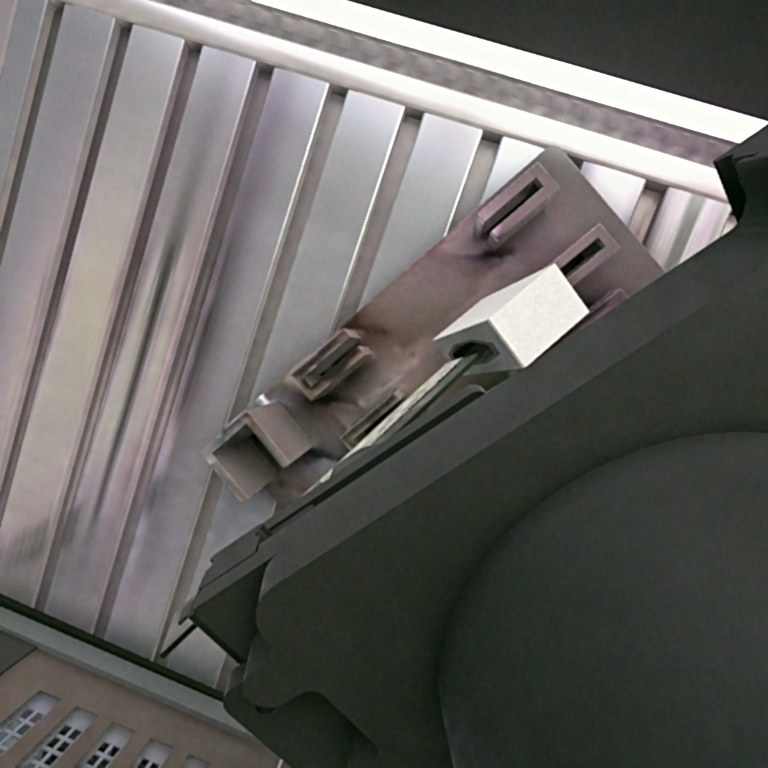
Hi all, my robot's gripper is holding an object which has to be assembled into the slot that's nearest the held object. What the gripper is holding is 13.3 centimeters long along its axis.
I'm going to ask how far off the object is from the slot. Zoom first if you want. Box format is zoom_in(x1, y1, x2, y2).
zoom_in(340, 320, 520, 500)
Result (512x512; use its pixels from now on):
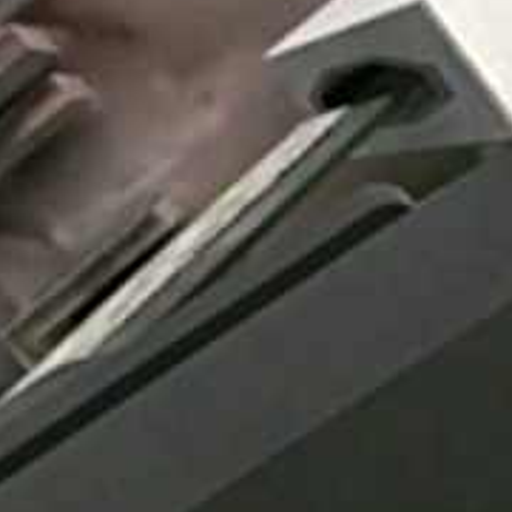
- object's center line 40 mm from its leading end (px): [138, 310]

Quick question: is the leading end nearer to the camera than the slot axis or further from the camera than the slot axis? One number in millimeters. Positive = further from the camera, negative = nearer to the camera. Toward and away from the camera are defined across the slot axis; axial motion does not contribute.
-2
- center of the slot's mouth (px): [371, 94]
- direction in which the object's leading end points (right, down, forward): [0.71, -0.64, 0.29]

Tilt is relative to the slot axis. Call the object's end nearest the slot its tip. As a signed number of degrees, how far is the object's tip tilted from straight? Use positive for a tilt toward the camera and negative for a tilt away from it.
-6°
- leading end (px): [348, 113]
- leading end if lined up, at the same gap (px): [346, 116]

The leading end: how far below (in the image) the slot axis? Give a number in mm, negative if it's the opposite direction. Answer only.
0
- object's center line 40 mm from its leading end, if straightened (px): [123, 302]
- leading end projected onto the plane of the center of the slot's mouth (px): [374, 91]
